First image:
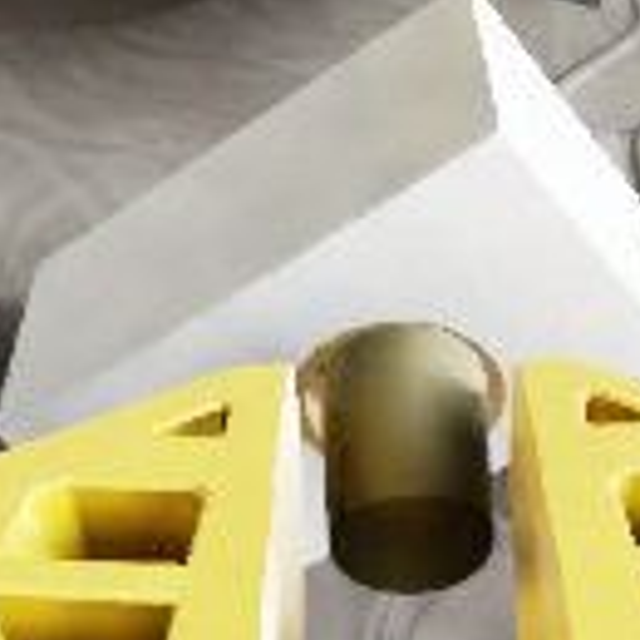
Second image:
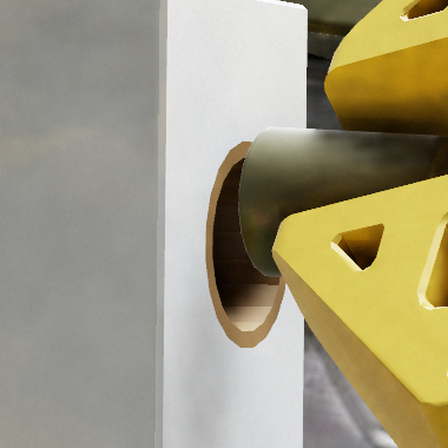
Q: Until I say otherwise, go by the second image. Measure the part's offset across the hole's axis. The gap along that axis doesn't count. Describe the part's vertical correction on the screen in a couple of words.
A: Move it down
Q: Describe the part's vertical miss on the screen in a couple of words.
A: Too far up
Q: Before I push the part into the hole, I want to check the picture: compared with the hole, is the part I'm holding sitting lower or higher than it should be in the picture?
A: higher
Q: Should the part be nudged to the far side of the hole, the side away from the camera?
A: Yes
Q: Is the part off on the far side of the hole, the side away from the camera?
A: No
